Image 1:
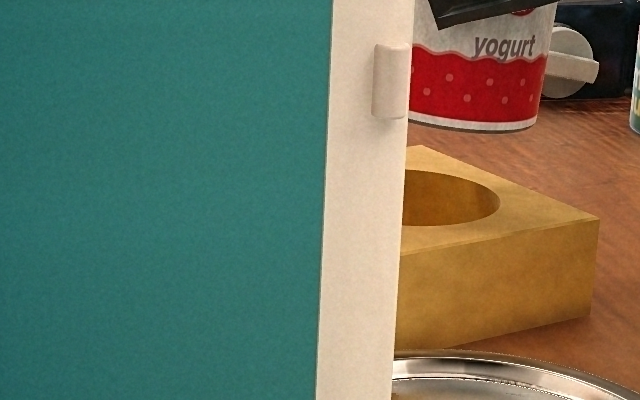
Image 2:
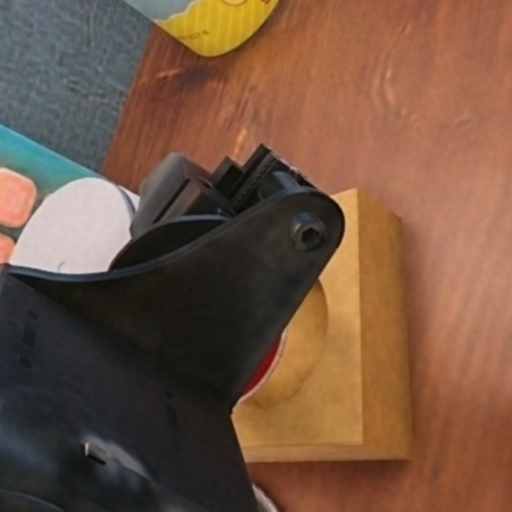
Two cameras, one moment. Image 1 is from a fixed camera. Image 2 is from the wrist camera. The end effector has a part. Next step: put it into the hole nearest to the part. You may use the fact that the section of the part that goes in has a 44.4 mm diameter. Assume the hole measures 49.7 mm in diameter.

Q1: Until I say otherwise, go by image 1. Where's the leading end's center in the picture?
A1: [449, 110]

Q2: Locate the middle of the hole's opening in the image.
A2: [405, 195]

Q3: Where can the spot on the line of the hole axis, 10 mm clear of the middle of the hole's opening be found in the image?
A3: [407, 159]

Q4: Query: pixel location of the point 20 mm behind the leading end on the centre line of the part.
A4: [461, 34]

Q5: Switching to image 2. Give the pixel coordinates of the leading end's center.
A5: [223, 329]

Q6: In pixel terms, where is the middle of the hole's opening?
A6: [260, 328]

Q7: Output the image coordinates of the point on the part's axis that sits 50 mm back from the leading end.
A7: [93, 280]

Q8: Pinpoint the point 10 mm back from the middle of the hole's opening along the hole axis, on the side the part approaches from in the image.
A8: [240, 320]

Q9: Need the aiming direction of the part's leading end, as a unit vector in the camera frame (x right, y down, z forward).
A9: [0.67, 0.32, 0.67]

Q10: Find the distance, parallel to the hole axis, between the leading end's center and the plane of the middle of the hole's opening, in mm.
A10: 24 mm

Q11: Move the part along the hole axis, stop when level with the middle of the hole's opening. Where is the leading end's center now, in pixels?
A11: [276, 350]

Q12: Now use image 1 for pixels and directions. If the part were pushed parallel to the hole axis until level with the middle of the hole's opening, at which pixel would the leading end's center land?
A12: [442, 200]

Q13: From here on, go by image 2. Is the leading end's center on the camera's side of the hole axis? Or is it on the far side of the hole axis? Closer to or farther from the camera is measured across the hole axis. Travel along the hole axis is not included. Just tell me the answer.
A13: Camera's side

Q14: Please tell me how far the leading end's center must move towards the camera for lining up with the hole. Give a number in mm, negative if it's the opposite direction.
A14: -9

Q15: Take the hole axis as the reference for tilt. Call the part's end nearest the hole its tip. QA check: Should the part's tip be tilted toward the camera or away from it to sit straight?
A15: The tip should be tilted 5° toward the camera.

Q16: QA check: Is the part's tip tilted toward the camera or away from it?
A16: The tip is tilted 5° away from the camera.

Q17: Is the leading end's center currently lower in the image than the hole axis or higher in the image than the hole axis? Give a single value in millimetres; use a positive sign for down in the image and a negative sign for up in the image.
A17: 4

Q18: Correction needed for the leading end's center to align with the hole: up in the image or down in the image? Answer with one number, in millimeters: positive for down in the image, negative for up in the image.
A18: -4
